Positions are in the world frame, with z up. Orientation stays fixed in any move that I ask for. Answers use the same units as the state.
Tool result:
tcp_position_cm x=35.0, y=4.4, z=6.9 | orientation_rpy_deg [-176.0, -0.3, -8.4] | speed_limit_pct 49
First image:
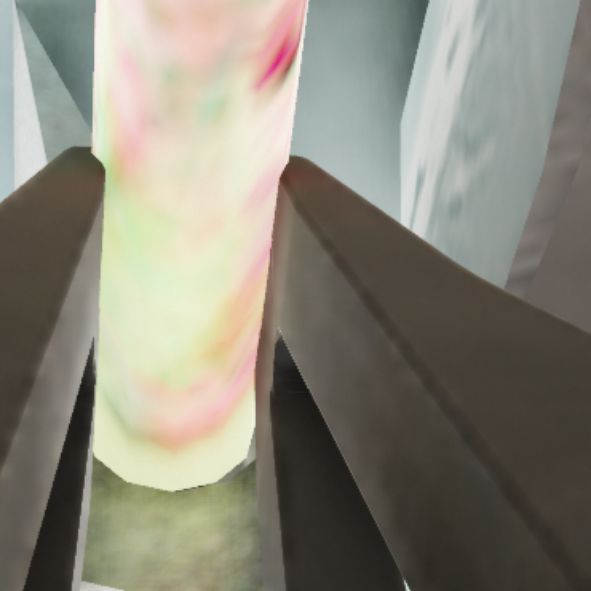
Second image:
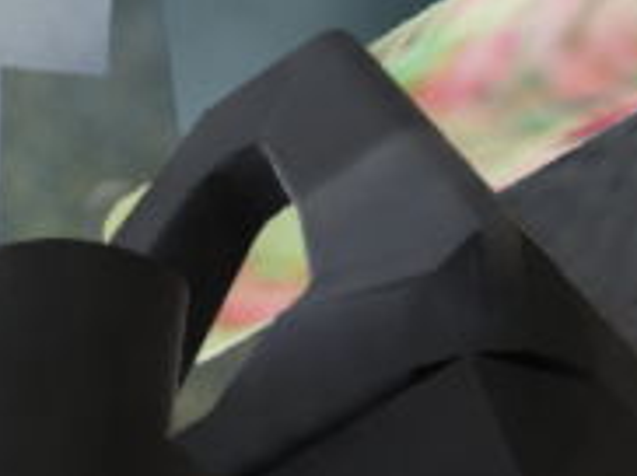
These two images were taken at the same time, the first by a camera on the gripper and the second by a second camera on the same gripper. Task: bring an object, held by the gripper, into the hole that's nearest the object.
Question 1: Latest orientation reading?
[-176.0, -0.3, -8.4]
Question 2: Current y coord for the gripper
4.4
